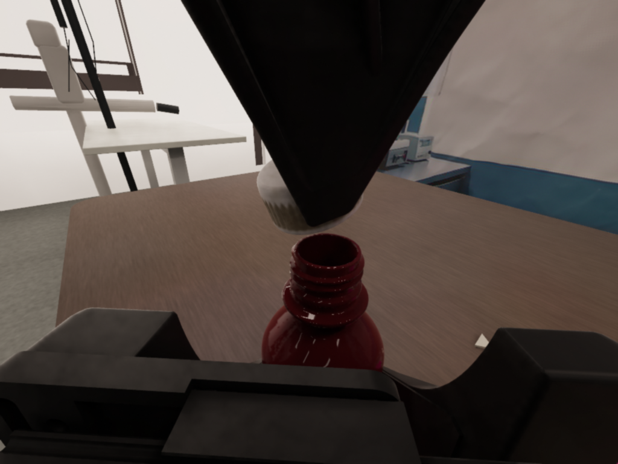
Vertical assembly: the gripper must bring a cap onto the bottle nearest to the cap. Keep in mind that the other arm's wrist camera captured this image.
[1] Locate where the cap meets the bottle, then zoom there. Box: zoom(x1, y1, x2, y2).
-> zoom(220, 120, 390, 290)
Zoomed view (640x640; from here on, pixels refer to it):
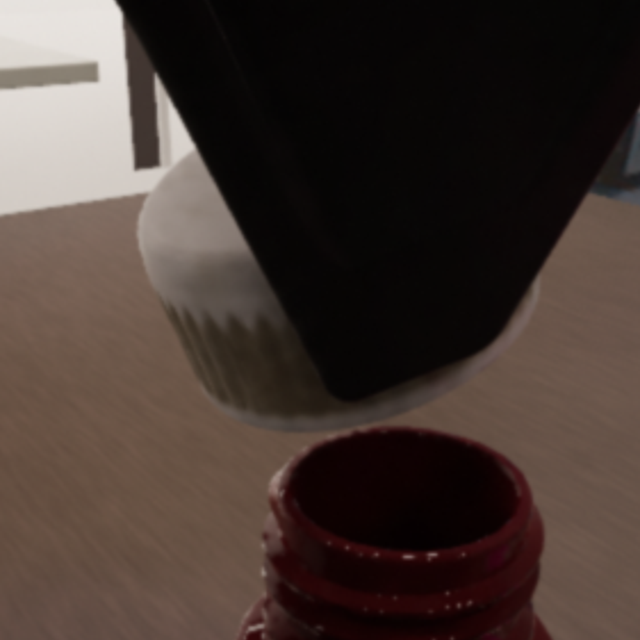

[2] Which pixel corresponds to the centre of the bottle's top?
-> [404, 484]

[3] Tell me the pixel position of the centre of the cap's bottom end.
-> [363, 315]

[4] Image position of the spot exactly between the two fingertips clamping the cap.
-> [380, 261]

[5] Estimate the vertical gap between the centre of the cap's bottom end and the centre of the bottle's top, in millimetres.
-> 17.3 mm

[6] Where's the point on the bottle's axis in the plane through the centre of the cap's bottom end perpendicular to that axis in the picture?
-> [414, 313]

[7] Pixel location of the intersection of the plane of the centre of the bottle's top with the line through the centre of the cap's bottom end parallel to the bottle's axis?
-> [358, 487]

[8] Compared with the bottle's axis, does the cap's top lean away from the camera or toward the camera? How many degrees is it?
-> Toward, 13°
